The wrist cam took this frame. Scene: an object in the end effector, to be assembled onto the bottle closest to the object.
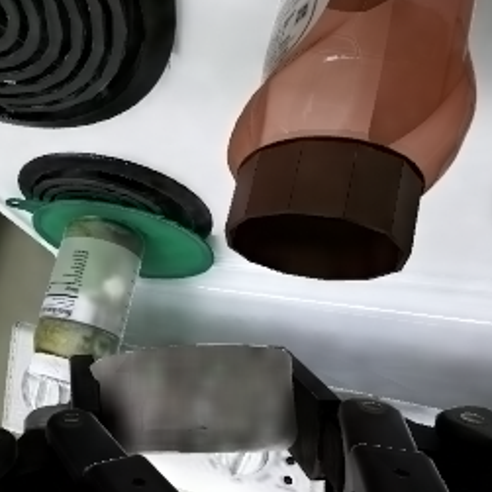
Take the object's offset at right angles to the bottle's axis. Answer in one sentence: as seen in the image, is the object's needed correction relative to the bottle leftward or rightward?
Its needed correction is rightward.

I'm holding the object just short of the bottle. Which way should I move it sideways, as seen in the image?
Right.

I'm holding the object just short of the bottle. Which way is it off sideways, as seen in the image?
Left.

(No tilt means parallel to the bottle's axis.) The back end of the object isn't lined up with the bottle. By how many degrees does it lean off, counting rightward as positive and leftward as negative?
+19°
